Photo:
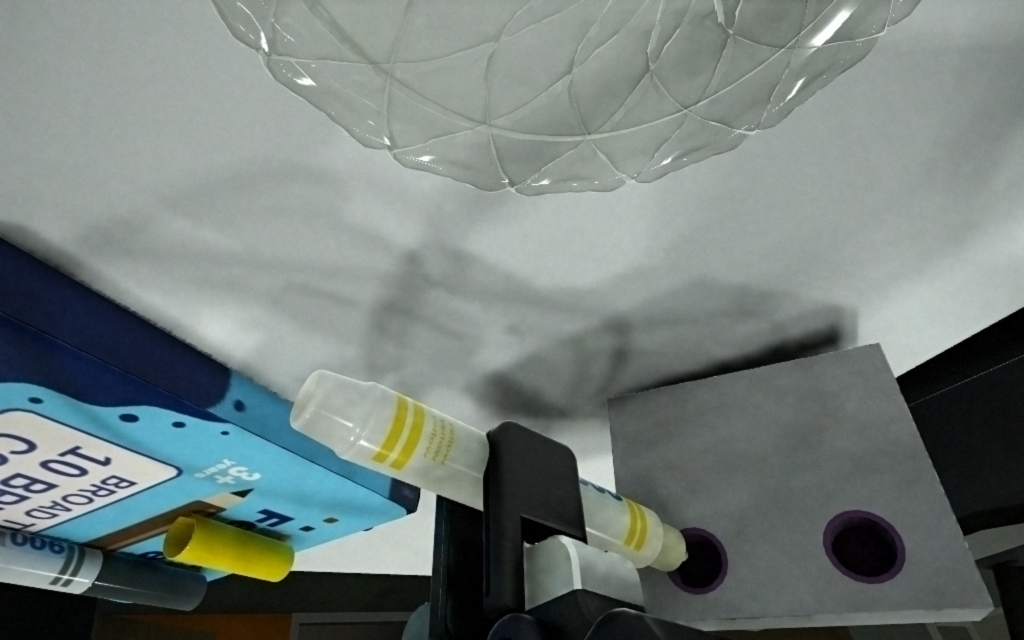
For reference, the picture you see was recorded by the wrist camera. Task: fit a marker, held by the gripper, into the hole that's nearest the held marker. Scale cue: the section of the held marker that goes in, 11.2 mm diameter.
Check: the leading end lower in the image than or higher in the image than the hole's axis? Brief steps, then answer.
Leading end at (685, 556), hole at (694, 560)
Gap along the axis ≈ 12.4 mm
Pushed straight in, it lands at (695, 565)
Its miss has a component of 5.1 px down in the image
Scale that way ≈ 3.74 px/mm
Offset = 5.1 / 3.74 = 1.4 mm
So: lower
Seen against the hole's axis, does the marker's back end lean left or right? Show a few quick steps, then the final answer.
Leading end at (685, 556)
50 mm back along its center line: (553, 501)
If it were straight, that would be at (629, 505)
The difference has a component of 81.0 px left
At about 4.35 px/mm, that's 81.0 / 4.35 = 18.6 mm
Its back end leans asin(18.6 / 50) = 22° that way, so its leading end points right
So: left
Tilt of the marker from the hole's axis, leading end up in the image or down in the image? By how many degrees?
down, 5°
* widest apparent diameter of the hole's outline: 57 px
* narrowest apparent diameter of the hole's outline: 51 px
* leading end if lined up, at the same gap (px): (684, 550)
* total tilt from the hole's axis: 23°
